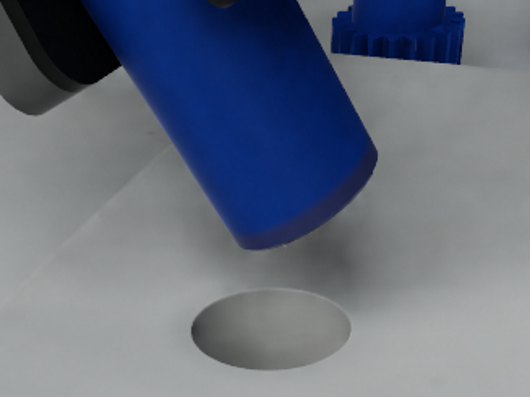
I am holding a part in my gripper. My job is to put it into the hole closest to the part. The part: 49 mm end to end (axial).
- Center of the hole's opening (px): x=270, y=326
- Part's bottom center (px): x=306, y=199
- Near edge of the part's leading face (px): x=307, y=236
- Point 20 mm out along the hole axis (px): x=271, y=139
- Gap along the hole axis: 13.0 mm
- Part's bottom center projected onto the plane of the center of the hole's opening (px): x=303, y=316

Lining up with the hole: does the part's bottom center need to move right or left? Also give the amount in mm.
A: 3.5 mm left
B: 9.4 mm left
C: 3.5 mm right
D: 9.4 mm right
A

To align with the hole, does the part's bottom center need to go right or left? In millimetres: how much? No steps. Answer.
Left, 3.5 mm

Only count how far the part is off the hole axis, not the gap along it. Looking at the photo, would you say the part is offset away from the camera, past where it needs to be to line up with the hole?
Yes

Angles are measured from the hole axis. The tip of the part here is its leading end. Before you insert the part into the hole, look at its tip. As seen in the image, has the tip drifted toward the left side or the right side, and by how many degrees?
The right side, 30 degrees

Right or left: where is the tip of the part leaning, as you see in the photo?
right
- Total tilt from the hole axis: 30°
